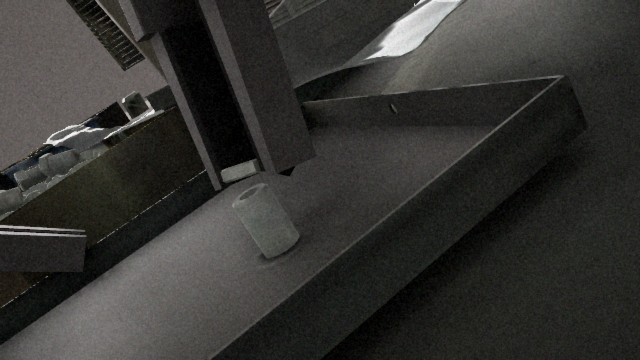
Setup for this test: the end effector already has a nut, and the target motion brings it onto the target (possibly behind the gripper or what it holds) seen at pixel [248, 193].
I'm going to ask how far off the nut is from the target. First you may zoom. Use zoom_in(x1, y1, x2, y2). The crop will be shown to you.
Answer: zoom_in(180, 110, 300, 230)
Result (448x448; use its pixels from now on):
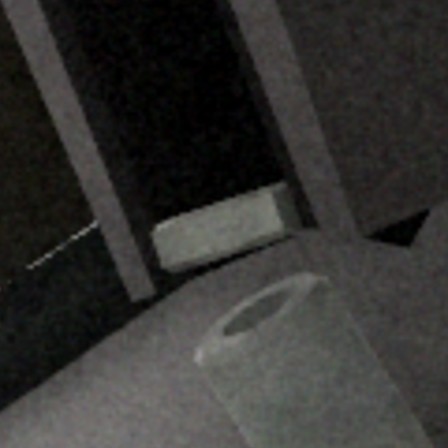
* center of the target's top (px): [257, 312]
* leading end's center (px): [283, 237]
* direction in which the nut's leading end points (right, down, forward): [0.31, 0.95, 0.04]
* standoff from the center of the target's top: 3.1 mm
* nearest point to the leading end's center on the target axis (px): [233, 276]
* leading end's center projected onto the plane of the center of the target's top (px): [306, 273]

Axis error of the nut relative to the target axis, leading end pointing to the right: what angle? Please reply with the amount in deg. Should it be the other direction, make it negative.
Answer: -14

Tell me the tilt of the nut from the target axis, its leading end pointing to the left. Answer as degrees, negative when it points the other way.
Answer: 14

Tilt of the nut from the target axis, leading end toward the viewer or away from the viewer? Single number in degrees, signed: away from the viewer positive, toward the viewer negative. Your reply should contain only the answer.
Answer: -14

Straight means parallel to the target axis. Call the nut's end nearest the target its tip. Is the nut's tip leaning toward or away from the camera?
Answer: It's leaning toward the camera.

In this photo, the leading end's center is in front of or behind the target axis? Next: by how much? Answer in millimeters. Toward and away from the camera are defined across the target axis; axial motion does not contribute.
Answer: 1.8 mm behind
